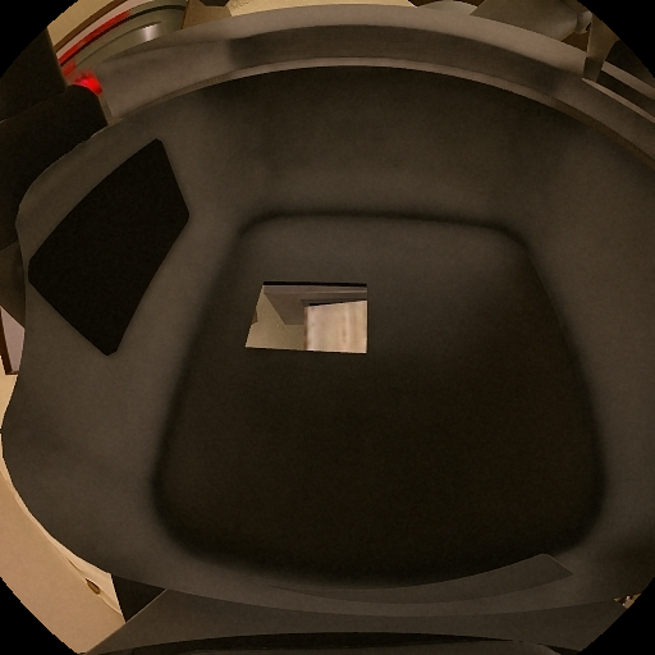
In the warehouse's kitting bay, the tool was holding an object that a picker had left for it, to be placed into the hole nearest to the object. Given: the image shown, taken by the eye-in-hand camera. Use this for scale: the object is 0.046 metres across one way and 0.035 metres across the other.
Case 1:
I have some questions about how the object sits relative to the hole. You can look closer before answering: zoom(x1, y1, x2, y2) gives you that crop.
zoom(240, 200, 470, 430)
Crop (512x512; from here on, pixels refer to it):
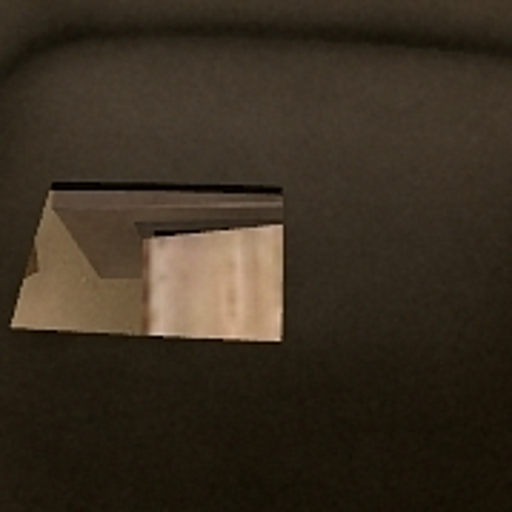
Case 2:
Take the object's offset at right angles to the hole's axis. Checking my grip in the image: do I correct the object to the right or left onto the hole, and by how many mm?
Left, 3.4 mm
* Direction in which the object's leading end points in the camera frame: [-0.01, -0.96, 0.28]
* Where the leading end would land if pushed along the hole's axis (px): [252, 242]
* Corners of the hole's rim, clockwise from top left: [133, 221], [347, 218], [324, 268], [152, 270]
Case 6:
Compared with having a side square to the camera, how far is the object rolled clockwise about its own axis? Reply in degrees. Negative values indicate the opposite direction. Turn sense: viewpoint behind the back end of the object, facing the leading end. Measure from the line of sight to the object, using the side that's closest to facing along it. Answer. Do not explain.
-9.0
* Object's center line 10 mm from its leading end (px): [254, 291]
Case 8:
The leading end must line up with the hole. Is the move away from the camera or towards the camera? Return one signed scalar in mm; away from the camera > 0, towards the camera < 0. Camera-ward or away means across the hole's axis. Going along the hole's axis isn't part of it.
3.0
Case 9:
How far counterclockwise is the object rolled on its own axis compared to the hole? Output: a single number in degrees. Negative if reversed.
11.7
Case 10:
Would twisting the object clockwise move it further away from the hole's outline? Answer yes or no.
No
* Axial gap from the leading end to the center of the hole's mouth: 2.7 mm
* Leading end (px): [253, 253]
